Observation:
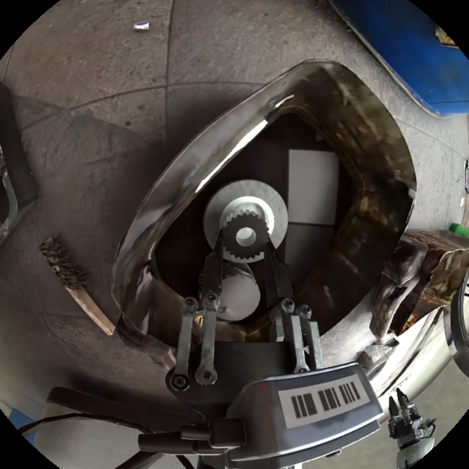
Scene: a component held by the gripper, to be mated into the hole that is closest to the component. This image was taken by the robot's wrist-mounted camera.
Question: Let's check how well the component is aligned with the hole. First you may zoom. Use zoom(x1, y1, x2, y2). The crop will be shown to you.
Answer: zoom(200, 170, 300, 270)
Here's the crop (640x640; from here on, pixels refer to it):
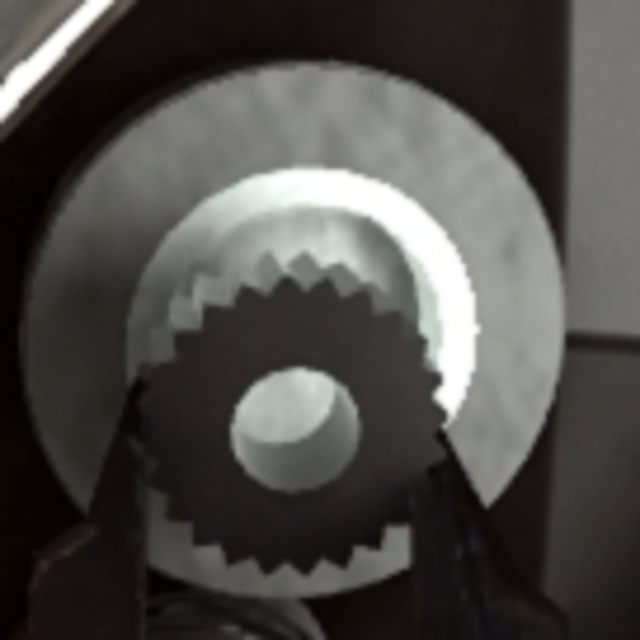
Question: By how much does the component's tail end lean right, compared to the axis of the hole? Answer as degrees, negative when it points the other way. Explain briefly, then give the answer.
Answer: Leading end at (278, 388)
20 mm back along its center line: (295, 430)
If it were straight, that would be at (309, 438)
The difference has a component of 13.8 px left
At about 7.93 px/mm, that's 13.8 / 7.93 = 1.7 mm
Its tail end leans asin(1.7 / 20) = 5° that way, so its leading end points right
Answer: -5
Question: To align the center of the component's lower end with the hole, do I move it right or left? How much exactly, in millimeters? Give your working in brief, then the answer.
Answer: Leading end at (278, 388), hole at (305, 346)
Gap along the axis ≈ 15.9 mm
Pushed straight in, it lands at (258, 356)
Its miss has a component of 46.7 px left
Scale that way ≈ 6.55 px/mm
Offset = 46.7 / 6.55 = 7.1 mm
Answer: 7.1 mm right
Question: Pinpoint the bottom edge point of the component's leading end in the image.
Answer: (277, 522)
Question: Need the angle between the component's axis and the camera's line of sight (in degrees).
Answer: 16
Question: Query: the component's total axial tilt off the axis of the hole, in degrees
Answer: 6
